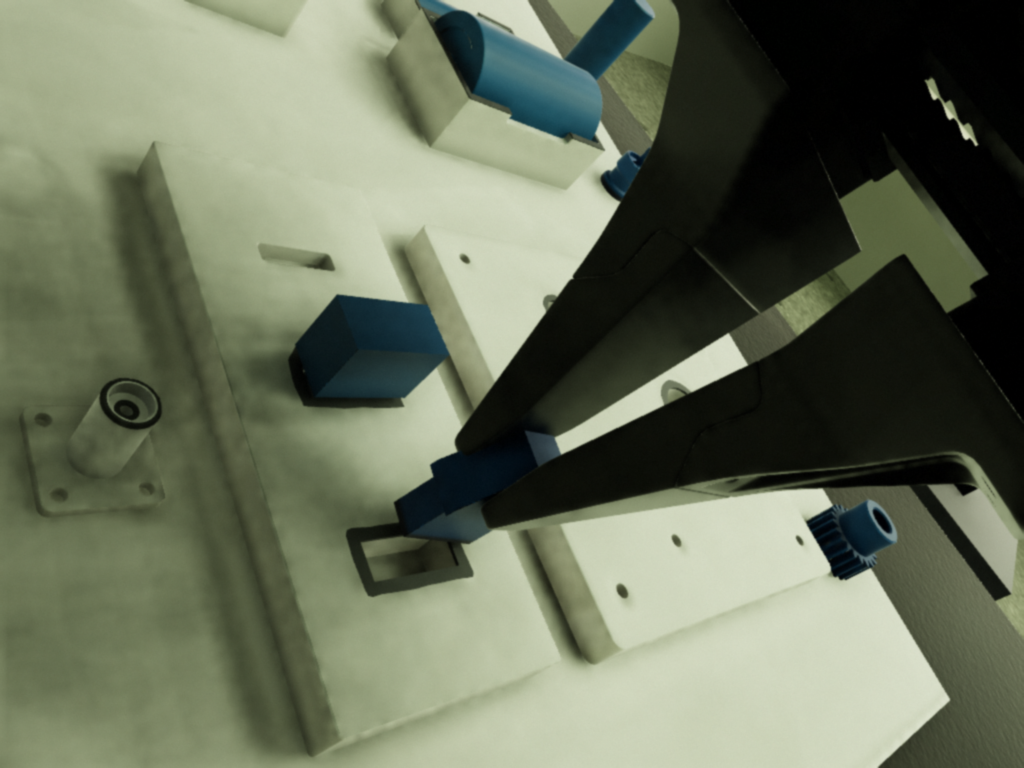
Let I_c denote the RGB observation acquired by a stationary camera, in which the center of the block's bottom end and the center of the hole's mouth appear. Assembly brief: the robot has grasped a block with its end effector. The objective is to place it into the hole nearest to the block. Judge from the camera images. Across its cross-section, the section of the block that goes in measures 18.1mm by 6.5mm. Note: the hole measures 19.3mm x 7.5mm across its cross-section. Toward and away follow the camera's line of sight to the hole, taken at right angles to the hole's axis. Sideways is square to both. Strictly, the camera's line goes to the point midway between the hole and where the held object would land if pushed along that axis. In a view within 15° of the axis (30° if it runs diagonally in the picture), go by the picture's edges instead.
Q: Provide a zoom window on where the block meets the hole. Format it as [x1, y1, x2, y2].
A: [310, 400, 620, 710]
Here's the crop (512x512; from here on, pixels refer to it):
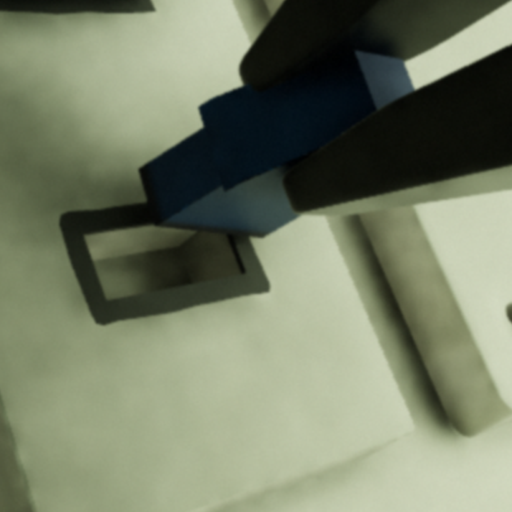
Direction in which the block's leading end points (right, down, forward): [-0.77, 0.51, 0.39]
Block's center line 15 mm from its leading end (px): [309, 139]
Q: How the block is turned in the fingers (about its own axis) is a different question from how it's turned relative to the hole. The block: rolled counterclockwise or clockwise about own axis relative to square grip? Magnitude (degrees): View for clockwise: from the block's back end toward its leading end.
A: 5 degrees clockwise
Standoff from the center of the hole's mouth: 0.3 cm
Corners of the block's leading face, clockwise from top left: [137, 168], [246, 185], [263, 238], [154, 226]
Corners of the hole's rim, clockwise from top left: [81, 232], [222, 211], [247, 274], [106, 301]
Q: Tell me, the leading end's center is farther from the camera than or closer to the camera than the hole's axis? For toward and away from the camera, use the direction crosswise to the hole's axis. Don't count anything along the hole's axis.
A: Farther
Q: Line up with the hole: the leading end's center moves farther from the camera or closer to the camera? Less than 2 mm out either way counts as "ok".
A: Closer
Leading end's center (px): [203, 204]
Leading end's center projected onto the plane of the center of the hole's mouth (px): [185, 218]
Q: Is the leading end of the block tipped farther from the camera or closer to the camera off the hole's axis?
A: Closer
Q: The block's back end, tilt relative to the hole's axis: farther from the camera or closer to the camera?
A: Farther
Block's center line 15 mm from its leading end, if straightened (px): [288, 137]
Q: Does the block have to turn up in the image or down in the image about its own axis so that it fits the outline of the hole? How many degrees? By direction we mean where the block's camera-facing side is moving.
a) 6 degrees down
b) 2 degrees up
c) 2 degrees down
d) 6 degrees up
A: a
